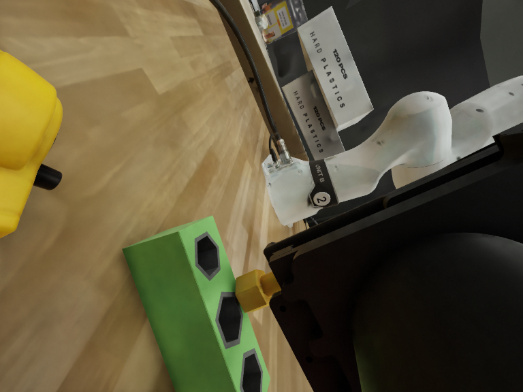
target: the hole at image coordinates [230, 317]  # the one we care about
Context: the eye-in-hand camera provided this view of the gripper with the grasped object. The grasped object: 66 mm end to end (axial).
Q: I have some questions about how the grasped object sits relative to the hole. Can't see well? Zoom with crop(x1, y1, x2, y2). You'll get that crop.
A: crop(180, 230, 340, 390)
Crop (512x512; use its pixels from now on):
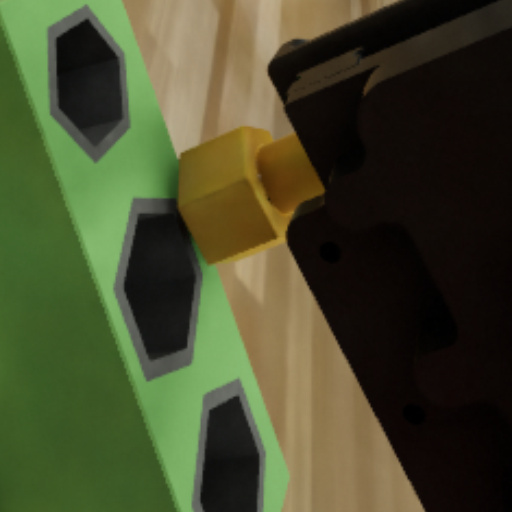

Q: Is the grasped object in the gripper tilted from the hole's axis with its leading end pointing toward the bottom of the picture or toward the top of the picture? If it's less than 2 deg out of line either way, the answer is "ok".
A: Down

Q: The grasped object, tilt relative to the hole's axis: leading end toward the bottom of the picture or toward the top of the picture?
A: Down

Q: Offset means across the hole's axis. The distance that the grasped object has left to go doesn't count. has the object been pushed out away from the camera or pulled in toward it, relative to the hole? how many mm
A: pushed out away from the camera, 17.4 mm

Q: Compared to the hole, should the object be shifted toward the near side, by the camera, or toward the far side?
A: Toward the near side, 17.4 mm.

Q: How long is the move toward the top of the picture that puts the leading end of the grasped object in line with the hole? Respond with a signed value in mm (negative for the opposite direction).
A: -13.1

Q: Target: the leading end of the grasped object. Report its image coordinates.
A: [207, 207]

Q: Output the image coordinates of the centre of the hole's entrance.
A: [162, 281]

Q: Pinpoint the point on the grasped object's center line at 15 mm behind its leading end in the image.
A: [262, 184]

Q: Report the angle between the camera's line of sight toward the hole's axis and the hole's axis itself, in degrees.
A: 61

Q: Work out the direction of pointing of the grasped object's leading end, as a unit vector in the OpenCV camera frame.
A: [-0.86, 0.45, 0.23]

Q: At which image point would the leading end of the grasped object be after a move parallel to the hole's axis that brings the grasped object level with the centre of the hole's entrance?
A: [191, 210]

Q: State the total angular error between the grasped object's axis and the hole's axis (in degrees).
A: 10

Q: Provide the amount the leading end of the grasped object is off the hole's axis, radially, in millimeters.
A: 21.7
